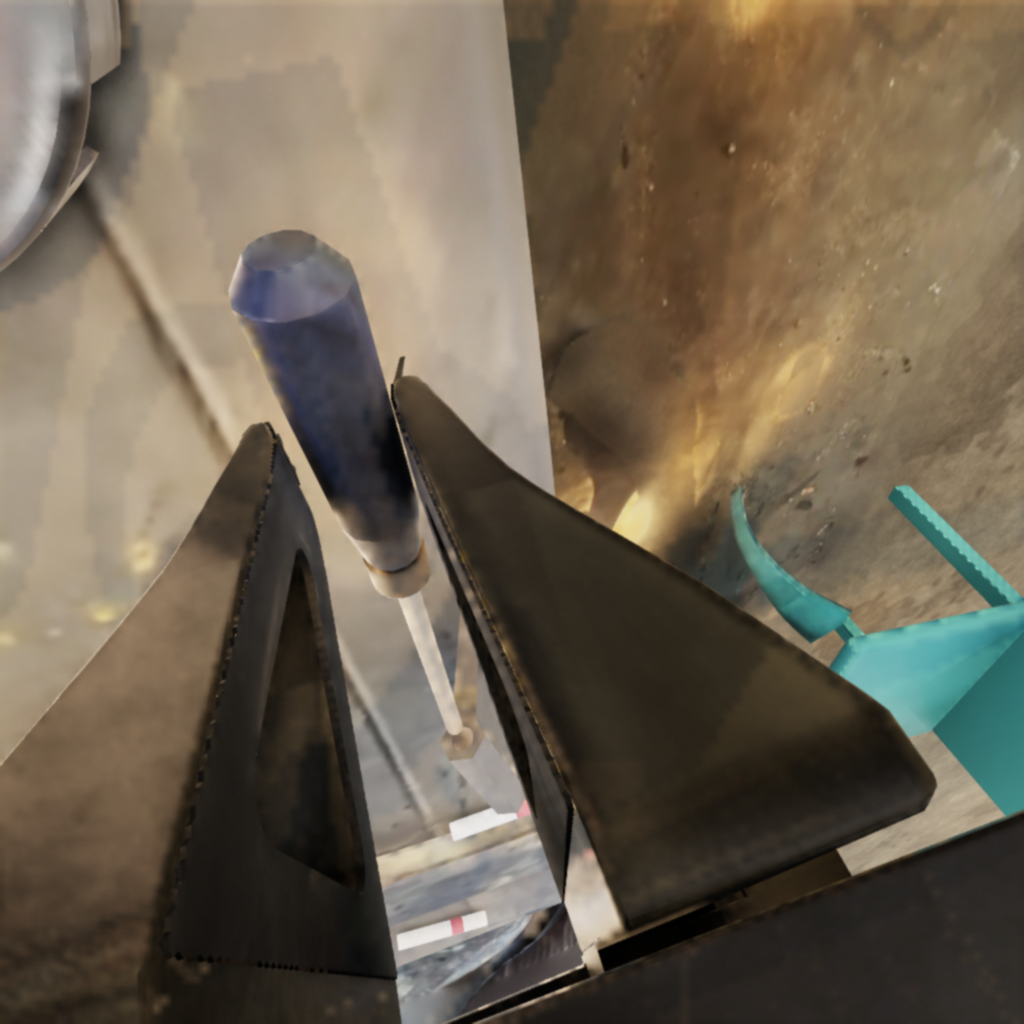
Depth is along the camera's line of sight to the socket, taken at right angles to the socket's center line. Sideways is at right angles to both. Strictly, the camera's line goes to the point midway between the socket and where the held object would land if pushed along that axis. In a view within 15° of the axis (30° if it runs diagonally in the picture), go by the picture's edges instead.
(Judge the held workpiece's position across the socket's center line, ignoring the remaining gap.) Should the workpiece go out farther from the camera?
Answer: No
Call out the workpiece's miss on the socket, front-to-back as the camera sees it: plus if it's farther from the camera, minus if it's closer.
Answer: +2.5 mm
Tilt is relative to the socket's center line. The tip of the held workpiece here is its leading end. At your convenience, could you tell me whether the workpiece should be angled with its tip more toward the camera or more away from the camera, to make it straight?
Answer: Toward
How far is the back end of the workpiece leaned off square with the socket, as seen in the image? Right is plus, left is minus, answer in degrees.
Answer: 7°
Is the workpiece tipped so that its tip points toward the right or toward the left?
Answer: Its tip points toward the left.
